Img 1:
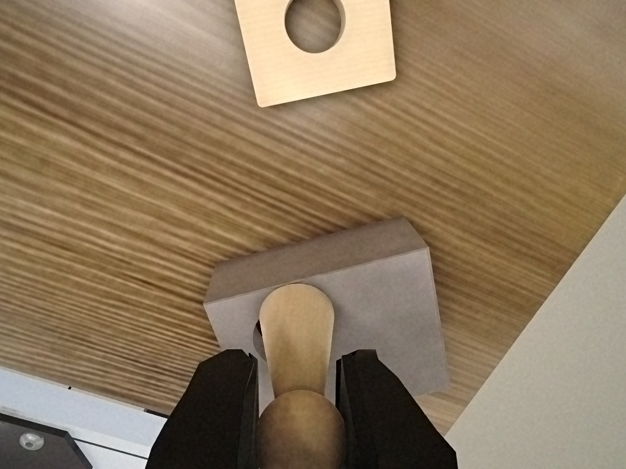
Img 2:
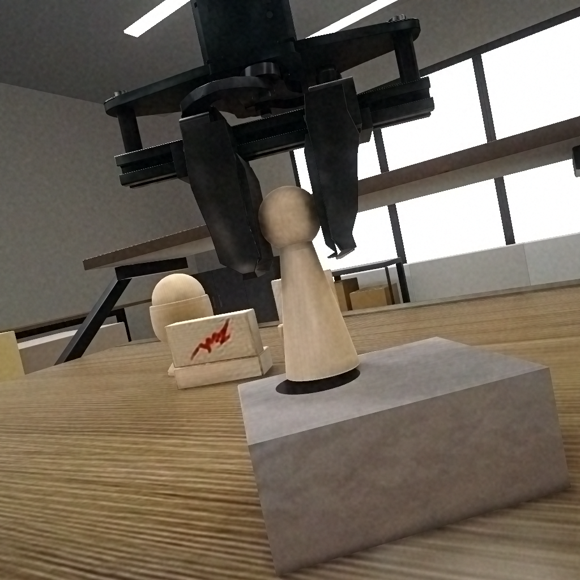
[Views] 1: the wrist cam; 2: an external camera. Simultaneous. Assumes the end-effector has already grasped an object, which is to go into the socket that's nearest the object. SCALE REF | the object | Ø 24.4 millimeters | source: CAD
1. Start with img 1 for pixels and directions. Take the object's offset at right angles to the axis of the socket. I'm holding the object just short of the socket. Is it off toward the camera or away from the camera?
It's off toward the camera.

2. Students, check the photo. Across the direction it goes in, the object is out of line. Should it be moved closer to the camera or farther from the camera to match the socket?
Farther

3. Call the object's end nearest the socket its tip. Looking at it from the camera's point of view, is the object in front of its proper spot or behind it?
front

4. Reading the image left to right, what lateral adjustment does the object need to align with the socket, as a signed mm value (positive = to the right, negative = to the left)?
-1.8 mm

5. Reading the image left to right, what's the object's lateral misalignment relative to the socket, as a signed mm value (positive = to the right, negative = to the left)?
+1.8 mm
